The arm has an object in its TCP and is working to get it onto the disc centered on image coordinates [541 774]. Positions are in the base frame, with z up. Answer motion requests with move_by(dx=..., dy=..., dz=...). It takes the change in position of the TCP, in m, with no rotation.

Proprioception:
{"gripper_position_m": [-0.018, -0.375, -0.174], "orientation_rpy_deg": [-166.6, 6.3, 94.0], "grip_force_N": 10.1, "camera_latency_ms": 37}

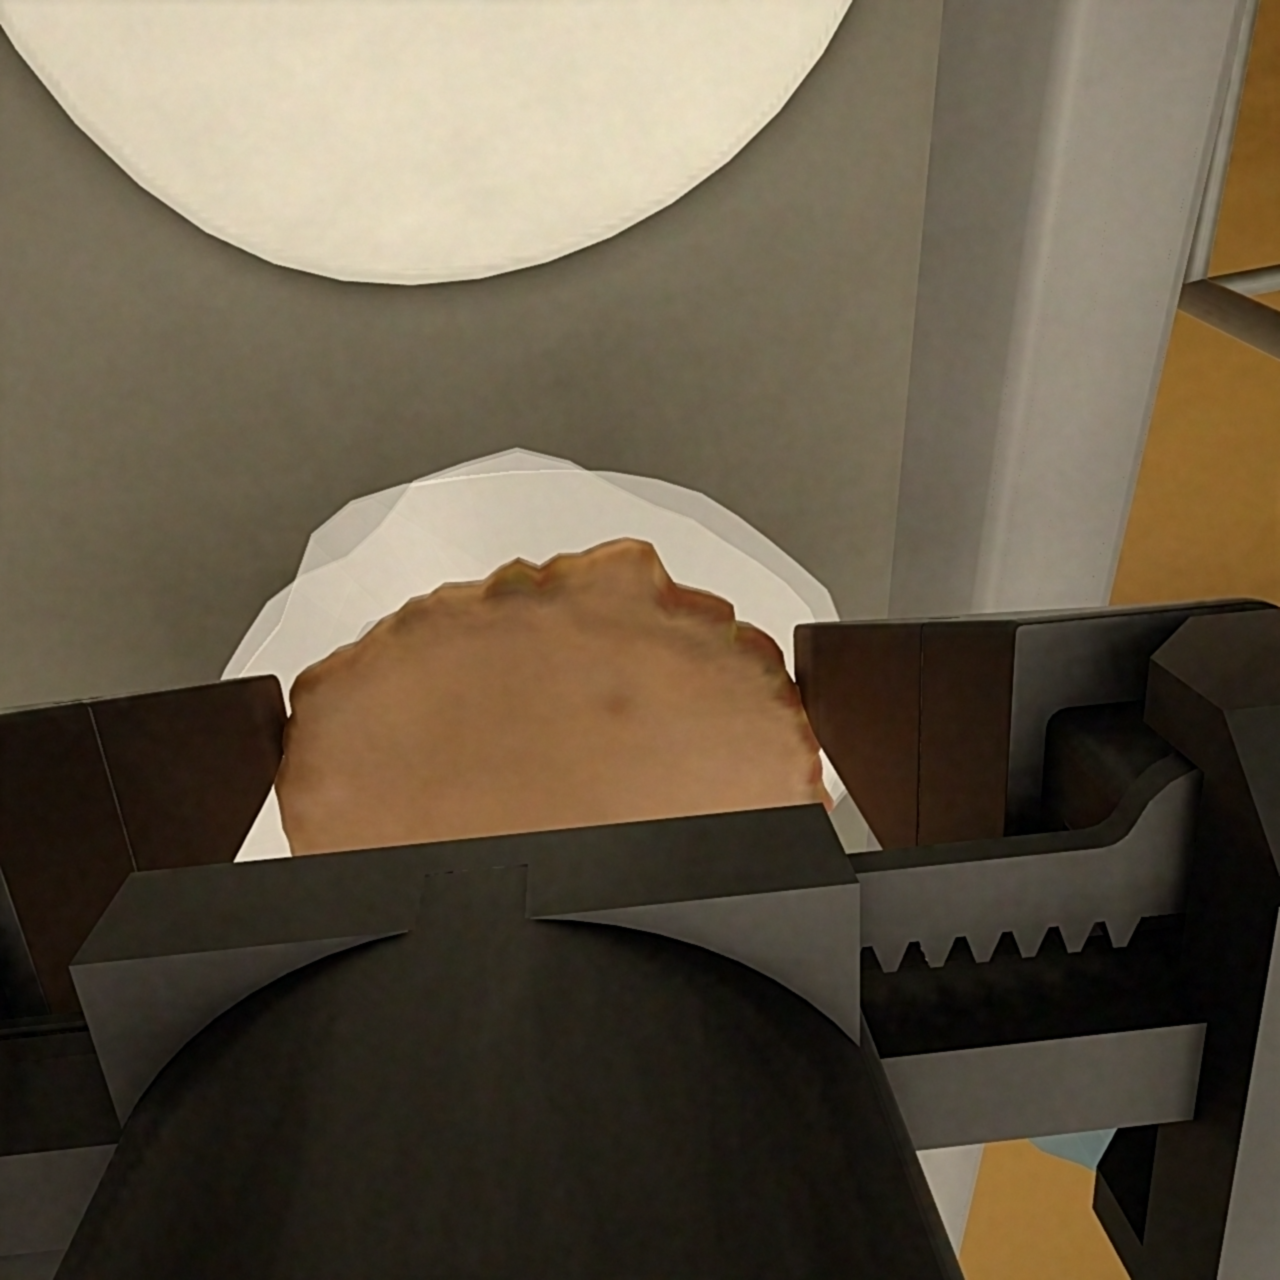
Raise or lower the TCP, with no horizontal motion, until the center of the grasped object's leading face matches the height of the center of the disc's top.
move_by(dx=0.000, dy=0.000, dz=-0.022)
